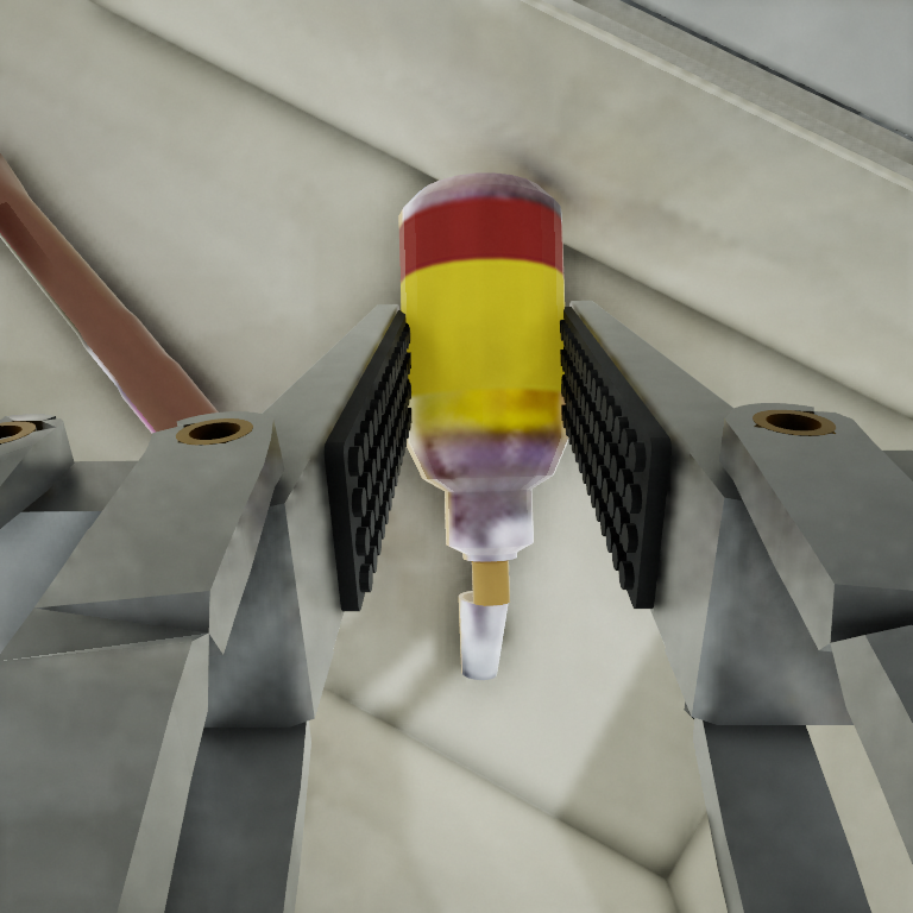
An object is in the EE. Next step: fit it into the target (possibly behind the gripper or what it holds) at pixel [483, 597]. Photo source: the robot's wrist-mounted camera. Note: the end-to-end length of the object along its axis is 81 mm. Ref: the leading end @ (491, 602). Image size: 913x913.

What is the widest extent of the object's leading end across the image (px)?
37
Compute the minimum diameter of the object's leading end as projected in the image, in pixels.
7
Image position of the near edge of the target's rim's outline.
(483, 603)
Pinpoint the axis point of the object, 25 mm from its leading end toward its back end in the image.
(487, 476)
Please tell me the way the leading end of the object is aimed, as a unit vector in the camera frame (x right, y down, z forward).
[0.03, 1.00, -0.02]
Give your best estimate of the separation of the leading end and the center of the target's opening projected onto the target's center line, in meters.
0.0016
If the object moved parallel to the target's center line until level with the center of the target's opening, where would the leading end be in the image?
(491, 610)
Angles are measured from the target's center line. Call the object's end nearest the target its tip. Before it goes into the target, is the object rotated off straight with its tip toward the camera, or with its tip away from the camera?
It's rotated with its tip toward the camera.
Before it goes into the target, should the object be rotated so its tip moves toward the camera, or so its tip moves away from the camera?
It should be rotated so its tip moves away from the camera.
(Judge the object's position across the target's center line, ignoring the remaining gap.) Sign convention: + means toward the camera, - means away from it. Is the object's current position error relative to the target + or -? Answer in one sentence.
The error is +.
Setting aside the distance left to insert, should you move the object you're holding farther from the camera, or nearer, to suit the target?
Farther
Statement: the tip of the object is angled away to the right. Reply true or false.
true
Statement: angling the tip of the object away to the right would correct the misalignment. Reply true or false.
false
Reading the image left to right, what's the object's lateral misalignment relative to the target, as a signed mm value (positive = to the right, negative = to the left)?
+1.7 mm
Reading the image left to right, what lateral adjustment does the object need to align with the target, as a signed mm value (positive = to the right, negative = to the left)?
-1.7 mm
